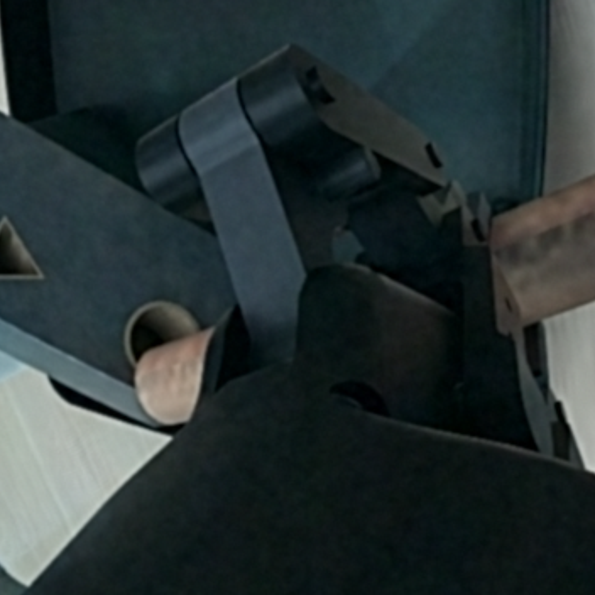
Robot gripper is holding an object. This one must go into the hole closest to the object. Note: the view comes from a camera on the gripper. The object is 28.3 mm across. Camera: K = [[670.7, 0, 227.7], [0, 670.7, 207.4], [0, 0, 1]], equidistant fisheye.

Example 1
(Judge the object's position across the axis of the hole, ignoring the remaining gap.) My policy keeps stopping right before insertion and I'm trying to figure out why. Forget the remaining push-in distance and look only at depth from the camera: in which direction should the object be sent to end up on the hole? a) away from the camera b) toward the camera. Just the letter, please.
a

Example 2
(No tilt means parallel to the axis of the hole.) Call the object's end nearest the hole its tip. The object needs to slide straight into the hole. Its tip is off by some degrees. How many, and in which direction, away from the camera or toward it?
20 degrees, toward the camera.

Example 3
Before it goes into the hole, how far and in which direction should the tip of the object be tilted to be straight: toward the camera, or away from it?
20° away from the camera
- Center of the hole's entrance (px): (164, 342)
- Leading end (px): (164, 386)
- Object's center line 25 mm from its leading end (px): (212, 371)
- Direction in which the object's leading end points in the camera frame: [-0.71, 0.37, 0.59]
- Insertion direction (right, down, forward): [-0.45, 0.35, 0.82]
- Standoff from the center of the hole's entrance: 15.1 mm
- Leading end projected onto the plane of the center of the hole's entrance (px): (149, 390)
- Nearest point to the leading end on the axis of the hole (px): (179, 335)
